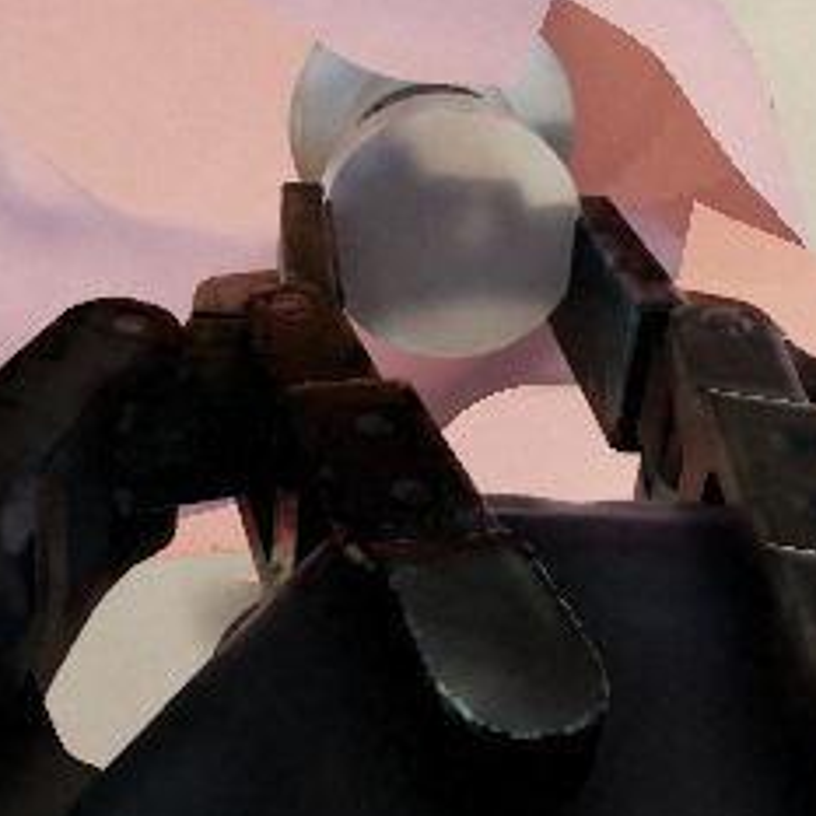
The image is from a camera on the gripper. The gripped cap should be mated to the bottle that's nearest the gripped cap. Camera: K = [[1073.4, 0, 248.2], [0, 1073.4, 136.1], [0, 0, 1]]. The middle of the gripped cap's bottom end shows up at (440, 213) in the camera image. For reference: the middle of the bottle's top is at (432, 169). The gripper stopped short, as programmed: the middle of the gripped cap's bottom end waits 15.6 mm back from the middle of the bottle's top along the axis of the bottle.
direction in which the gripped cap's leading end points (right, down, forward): [0.05, -0.22, 0.97]
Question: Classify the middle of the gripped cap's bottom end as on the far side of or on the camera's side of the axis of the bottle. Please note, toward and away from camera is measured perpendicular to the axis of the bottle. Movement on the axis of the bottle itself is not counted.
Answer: far side
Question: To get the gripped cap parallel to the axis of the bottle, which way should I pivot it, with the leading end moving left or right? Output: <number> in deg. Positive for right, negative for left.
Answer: 4.7
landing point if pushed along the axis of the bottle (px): (436, 183)
